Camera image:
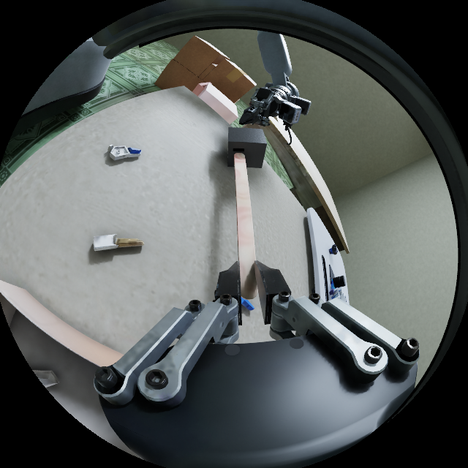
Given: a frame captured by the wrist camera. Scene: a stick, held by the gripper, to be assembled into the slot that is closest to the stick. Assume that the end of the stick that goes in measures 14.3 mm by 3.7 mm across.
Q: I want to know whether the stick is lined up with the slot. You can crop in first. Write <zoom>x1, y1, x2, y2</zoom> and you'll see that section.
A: <zoom>200, 130, 300, 230</zoom>
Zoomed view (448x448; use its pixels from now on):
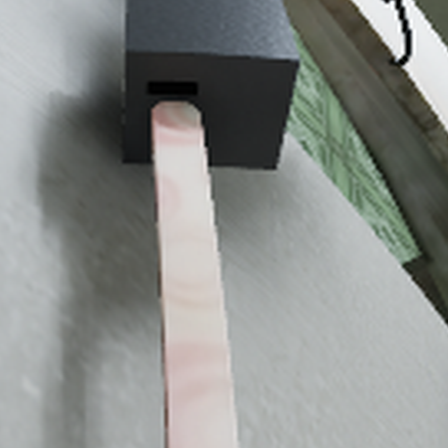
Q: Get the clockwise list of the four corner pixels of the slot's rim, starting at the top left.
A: [146, 80], [198, 82], [197, 96], [146, 94]
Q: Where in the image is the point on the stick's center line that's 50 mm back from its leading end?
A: [183, 209]
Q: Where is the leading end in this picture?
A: [175, 105]
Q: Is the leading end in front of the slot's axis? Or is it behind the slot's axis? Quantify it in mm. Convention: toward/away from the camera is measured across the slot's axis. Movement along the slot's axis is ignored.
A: behind, 2 mm
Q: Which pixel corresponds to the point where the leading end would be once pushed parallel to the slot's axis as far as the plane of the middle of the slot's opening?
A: [174, 92]
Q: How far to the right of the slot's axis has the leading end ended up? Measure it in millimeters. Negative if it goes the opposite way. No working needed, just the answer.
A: 0
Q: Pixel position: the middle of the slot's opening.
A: [172, 88]
